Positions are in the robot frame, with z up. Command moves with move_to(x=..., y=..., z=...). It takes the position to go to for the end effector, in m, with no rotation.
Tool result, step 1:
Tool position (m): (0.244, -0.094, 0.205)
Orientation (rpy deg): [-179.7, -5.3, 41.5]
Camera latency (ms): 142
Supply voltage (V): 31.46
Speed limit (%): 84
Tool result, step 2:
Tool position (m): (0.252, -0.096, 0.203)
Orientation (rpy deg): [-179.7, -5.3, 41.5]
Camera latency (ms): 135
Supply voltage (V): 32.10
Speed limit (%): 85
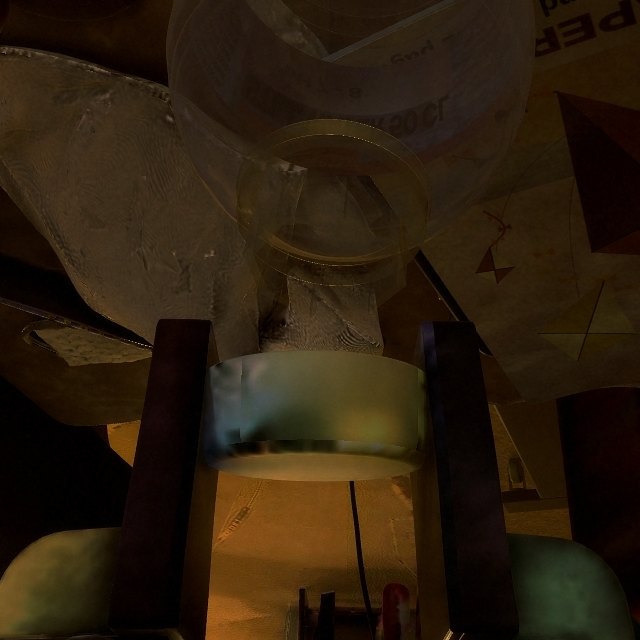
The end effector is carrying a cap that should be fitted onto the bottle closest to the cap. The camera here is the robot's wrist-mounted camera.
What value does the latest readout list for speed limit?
85%

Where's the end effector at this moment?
(0.252, -0.096, 0.203)

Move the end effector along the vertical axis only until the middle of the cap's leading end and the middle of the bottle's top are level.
move_to(x=0.252, y=-0.096, z=0.184)
